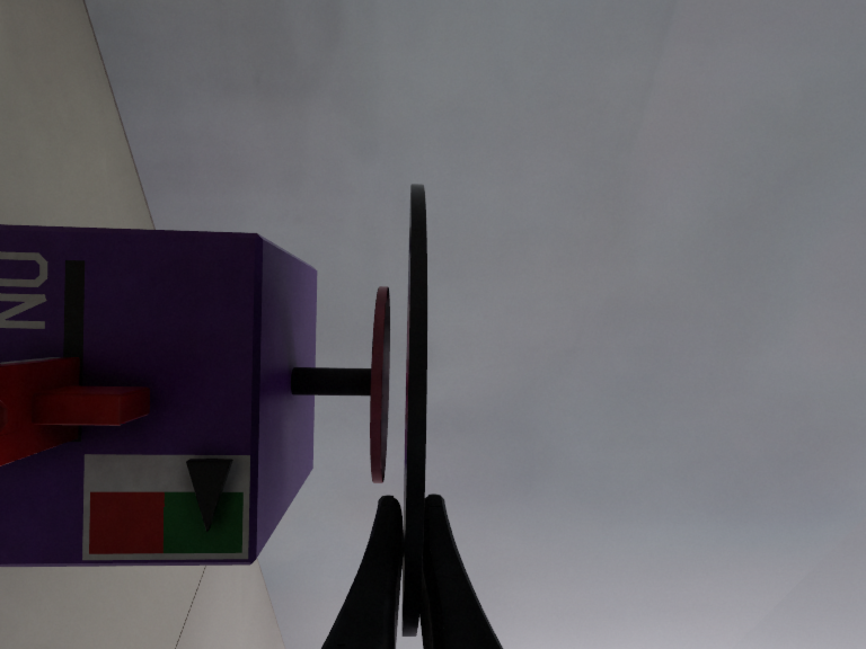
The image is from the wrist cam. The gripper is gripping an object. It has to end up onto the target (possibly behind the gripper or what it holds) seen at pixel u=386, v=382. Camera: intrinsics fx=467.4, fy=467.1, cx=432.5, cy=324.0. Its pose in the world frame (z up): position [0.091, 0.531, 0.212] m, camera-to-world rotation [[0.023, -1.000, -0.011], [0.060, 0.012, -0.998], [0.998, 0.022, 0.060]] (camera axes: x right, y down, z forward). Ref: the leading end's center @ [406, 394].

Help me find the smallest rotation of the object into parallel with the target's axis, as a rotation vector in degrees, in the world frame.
[0, 0, 0]
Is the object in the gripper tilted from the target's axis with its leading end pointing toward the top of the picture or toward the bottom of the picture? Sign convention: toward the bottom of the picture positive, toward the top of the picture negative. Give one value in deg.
0.1
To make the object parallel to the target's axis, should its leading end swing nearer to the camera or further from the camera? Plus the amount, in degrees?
0.1° nearer
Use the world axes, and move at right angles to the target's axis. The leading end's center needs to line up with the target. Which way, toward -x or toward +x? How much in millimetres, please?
0.1 mm -x
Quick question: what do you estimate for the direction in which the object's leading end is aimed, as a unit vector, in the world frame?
[0.00, 0.00, -1.00]
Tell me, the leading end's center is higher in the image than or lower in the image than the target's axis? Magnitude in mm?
4.6 mm lower
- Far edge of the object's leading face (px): [405, 392]
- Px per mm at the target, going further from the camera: 0.1
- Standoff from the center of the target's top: 8.6 mm
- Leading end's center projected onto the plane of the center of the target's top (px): [383, 393]
